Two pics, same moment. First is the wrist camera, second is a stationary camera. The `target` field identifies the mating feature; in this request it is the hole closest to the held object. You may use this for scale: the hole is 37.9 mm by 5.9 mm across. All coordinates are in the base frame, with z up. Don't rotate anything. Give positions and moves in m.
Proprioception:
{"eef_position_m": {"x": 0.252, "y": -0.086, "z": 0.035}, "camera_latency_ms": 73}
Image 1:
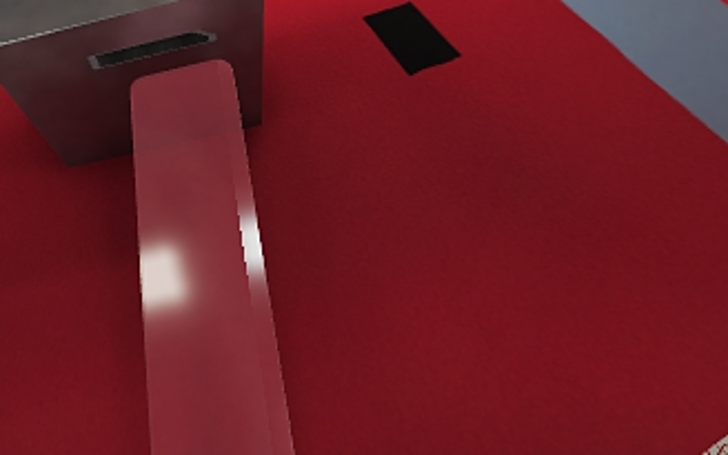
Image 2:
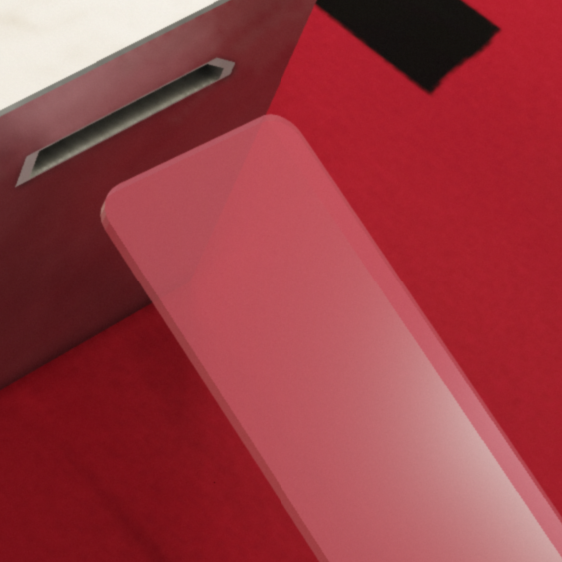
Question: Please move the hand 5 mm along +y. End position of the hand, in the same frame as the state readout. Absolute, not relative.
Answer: {"x": 0.252, "y": -0.081, "z": 0.035}
